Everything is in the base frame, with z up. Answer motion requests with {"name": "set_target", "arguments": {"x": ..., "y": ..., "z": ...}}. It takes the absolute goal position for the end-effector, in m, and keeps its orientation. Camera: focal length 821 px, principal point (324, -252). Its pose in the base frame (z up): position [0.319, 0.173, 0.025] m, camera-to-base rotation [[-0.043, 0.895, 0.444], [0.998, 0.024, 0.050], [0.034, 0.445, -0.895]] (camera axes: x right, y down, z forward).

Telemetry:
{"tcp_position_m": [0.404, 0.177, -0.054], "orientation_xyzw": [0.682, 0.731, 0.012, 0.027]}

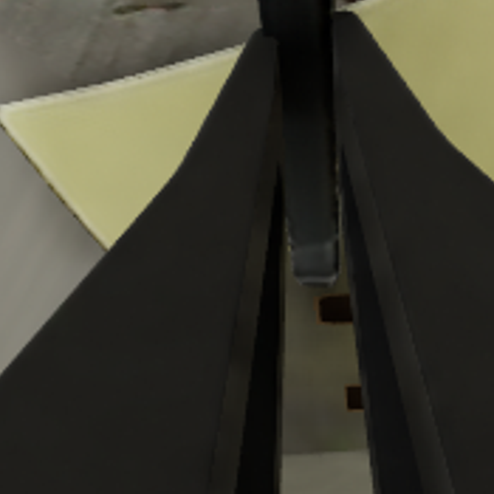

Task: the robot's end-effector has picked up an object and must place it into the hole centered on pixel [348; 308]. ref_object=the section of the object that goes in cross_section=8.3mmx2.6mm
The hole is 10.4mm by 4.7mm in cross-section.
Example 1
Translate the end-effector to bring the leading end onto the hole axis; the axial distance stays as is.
{"name": "set_target", "arguments": {"x": 0.404, "y": 0.183, "z": -0.055}}
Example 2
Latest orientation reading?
[0.682, 0.731, 0.012, 0.027]
